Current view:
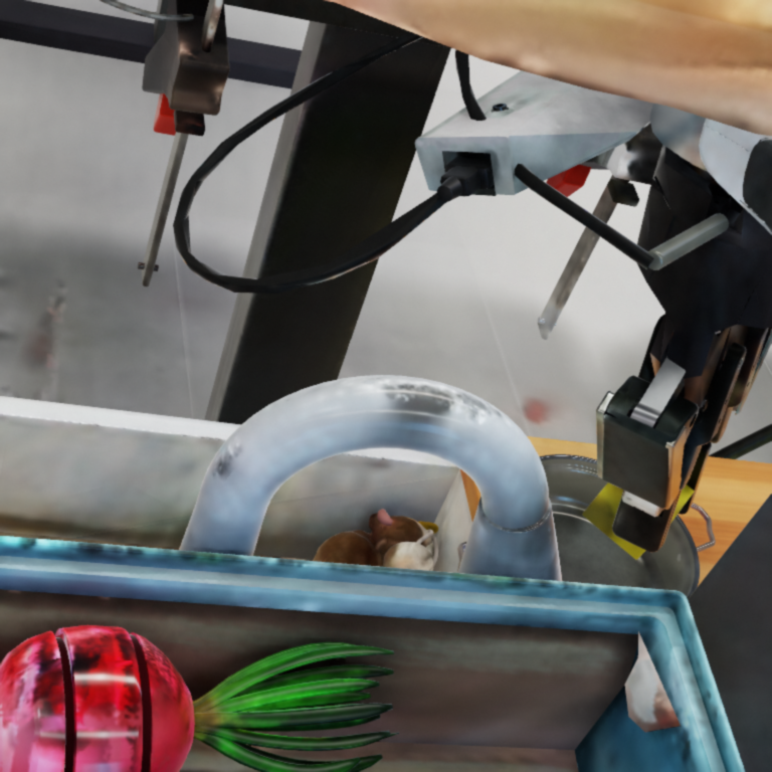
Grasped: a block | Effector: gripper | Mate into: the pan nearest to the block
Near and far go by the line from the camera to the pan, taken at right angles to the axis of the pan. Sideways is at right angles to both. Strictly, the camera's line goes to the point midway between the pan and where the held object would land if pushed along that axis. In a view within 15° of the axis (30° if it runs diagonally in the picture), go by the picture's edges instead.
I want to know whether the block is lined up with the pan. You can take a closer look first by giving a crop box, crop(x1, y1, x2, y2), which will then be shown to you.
crop(402, 300, 772, 670)
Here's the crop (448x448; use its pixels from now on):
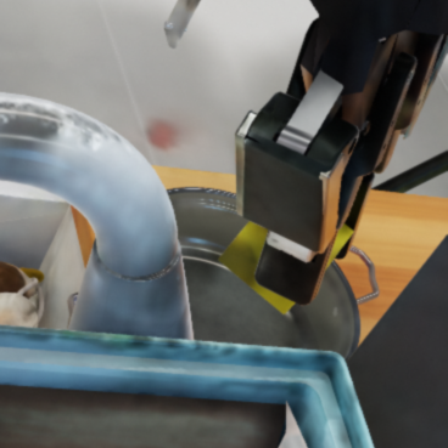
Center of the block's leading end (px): x=265, y=267
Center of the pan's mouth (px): x=237, y=284
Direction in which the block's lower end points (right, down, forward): [-0.39, 0.64, 0.67]
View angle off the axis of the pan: 48°
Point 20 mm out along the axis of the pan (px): x=258, y=249
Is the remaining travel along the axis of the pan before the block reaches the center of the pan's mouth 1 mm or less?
No
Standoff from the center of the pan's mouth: 19 mm
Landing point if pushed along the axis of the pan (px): x=246, y=300
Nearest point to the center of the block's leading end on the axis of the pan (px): x=257, y=251
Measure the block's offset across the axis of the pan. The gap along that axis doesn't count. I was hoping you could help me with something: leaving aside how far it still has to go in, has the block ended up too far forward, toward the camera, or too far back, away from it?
forward
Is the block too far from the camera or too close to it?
Too close to the camera, by 5 mm.
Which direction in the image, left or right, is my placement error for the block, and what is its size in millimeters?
Right, 6 mm
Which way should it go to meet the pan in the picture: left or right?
Left
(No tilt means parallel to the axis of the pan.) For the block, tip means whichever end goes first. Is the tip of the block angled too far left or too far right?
Too far left
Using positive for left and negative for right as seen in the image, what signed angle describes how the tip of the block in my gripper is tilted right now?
7°
